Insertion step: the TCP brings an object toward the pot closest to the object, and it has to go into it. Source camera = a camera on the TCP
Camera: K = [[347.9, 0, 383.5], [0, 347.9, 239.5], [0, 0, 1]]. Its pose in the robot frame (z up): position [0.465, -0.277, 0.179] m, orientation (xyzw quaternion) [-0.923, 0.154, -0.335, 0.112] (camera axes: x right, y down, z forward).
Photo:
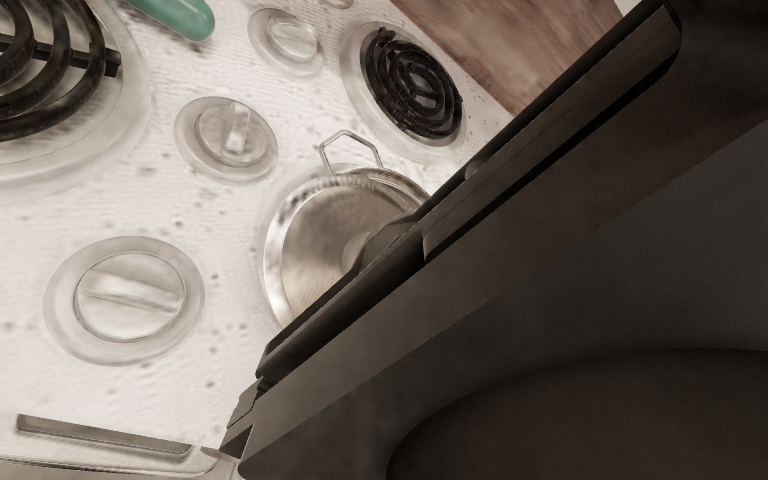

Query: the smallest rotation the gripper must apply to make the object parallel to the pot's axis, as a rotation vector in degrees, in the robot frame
[-1, 0, 0]
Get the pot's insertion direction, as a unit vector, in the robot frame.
[0.00, 0.00, -1.00]
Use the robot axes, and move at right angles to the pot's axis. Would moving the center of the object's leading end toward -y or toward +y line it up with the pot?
+y
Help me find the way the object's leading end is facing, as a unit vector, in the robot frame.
[0.00, 0.01, -1.00]
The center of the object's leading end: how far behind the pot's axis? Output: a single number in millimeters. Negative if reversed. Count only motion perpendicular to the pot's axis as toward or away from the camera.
-20.6
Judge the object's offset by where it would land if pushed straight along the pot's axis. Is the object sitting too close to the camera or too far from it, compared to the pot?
Too close
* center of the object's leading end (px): (368, 269)
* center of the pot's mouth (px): (396, 257)
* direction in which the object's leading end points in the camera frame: [-0.58, 0.30, 0.75]
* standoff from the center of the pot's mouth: 2.4 mm
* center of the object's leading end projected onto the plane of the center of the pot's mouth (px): (365, 271)
